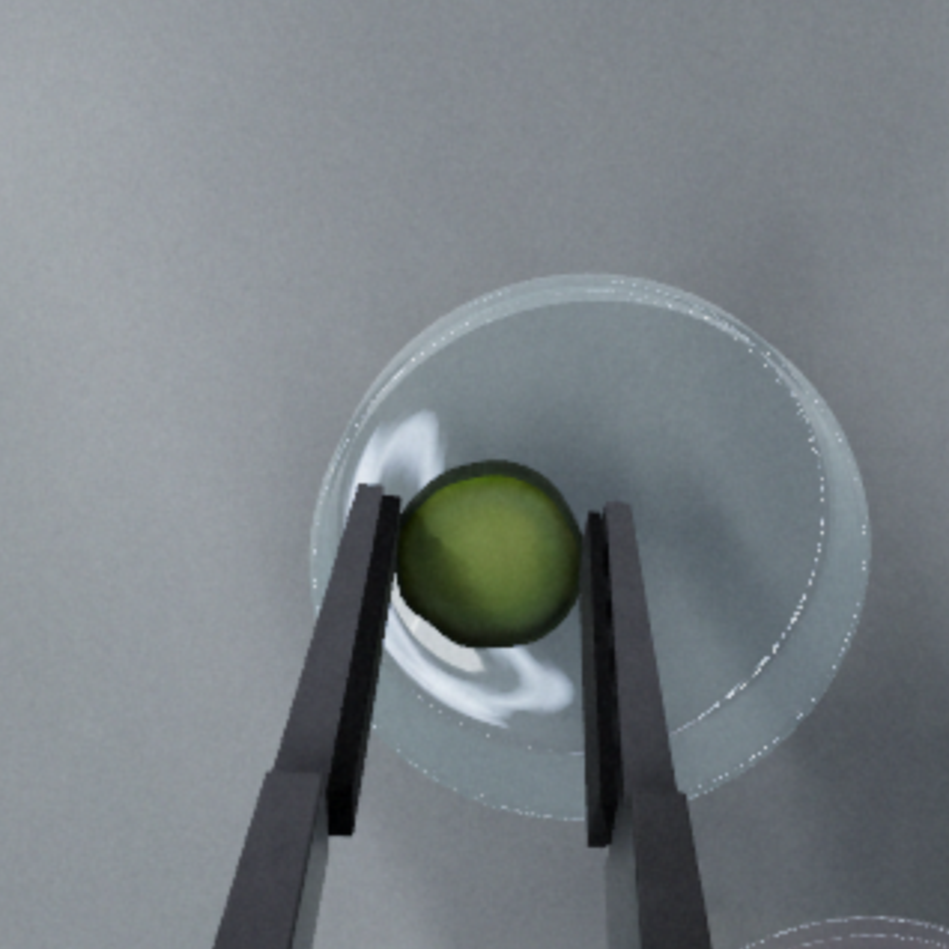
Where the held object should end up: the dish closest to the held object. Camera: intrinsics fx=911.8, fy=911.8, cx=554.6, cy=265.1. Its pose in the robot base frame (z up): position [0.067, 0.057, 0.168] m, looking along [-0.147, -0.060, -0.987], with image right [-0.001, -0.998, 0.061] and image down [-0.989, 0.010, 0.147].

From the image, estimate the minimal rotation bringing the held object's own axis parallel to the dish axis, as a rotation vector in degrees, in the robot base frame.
[0, 1, 0]
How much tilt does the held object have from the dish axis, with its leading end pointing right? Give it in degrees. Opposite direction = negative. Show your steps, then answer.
Leading end at (489, 551)
10 mm back along its center line: (488, 581)
If it were straight, that would be at (488, 580)
The difference has a component of 0.3 px left
At about 6.42 px/mm, that's 0.3 / 6.42 = 0.0 mm
Its rear end leans asin(0.0 / 10) = 0° that way
Answer: 0
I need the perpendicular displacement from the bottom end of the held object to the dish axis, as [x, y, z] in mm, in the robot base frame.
[-5.4, -18.2, 0.0]
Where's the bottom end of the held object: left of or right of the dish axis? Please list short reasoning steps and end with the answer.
Leading end at (489, 551), dish at (595, 568)
Gap along the axis ≈ 3.8 mm
Pushed straight in, it lands at (489, 541)
Its miss has a component of 102.3 px left
Scale that way ≈ 5.81 px/mm
Offset = 102.3 / 5.81 = 17.6 mm
Answer: left
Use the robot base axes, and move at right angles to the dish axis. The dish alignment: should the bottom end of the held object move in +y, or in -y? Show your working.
Move right ≈ 17.6 mm, along [0.09, -1.00, 0.00]
Move away from the camera ≈ 7.1 mm, along [-1.00, -0.09, 0.00]
y: 17.6 × -1.0 + 7.1 × -0.09 = -18.2 mm
Answer: -y
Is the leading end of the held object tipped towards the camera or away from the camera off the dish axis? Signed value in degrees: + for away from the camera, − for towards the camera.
-1
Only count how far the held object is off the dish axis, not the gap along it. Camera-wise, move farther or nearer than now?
Farther
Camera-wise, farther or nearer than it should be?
Nearer
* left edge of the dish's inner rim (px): (321, 600)
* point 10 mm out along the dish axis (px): (601, 597)
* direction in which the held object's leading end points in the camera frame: [-0.06, -0.16, 0.99]
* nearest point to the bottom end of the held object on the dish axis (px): (597, 578)
